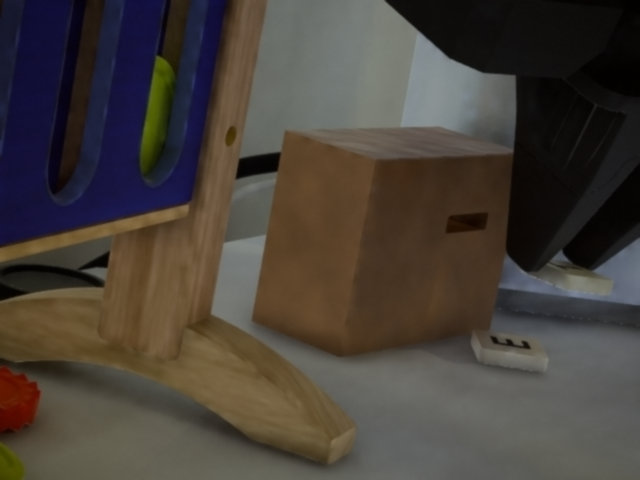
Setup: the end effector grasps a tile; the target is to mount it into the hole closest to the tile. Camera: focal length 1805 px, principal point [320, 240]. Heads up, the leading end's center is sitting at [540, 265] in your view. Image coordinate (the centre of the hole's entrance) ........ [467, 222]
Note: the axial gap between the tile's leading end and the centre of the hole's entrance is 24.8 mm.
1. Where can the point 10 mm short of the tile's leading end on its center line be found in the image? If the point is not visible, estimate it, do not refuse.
[566, 275]

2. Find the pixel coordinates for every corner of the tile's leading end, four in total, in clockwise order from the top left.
[519, 253], [566, 260], [561, 276], [514, 269]

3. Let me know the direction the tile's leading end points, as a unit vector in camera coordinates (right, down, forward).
[-0.61, -0.27, 0.74]

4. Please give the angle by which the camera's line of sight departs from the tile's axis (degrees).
49

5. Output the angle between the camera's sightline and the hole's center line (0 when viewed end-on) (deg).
58

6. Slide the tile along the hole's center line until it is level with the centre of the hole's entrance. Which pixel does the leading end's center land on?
[468, 240]

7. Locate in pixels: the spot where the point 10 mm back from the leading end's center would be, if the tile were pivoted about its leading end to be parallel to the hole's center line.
[571, 275]

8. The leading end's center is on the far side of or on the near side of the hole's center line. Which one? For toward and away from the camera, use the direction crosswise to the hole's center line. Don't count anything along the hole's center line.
far side

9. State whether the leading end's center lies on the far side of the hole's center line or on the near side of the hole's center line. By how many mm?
3 mm to the far side

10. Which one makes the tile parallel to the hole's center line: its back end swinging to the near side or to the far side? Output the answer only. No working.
far side

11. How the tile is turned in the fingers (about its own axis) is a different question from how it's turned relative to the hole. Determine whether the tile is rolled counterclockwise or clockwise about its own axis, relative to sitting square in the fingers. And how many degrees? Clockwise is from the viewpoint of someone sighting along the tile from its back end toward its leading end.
7° clockwise

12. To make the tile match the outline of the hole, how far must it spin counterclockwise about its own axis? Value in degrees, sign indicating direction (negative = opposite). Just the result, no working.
6

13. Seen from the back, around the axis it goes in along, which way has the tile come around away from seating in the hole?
Clockwise
